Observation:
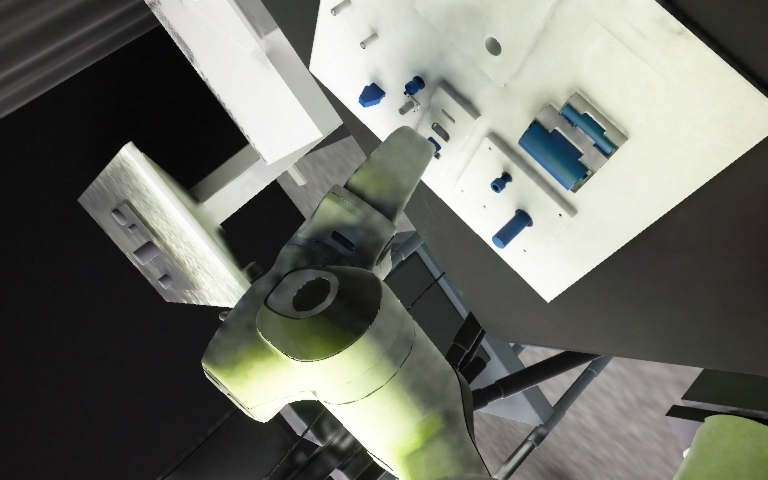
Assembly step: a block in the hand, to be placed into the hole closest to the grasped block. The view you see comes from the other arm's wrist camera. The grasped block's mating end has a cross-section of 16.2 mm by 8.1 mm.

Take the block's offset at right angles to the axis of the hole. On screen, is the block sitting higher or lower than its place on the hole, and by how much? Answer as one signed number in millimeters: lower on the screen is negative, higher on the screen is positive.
-5 mm
